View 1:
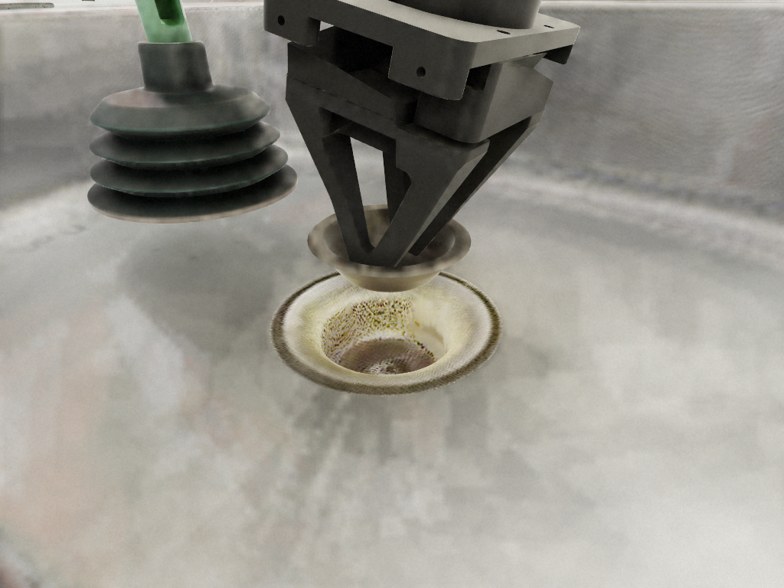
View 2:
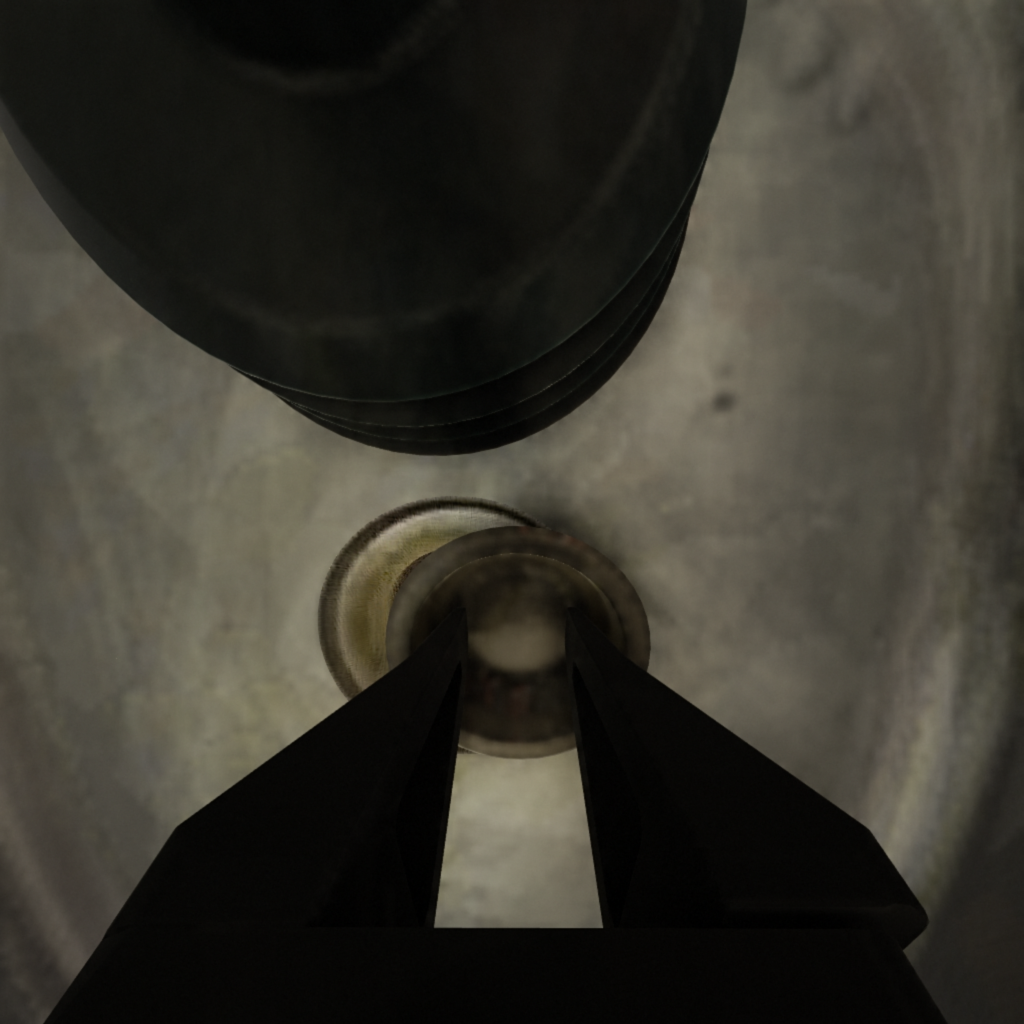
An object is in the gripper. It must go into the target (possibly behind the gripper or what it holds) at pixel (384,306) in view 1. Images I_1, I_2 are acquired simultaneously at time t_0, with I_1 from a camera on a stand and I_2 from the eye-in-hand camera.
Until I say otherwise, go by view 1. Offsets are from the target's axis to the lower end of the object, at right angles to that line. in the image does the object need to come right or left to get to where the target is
left
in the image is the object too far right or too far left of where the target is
too far right
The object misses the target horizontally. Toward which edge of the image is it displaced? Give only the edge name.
right
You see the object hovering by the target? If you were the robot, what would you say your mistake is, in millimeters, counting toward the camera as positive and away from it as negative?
-25 mm
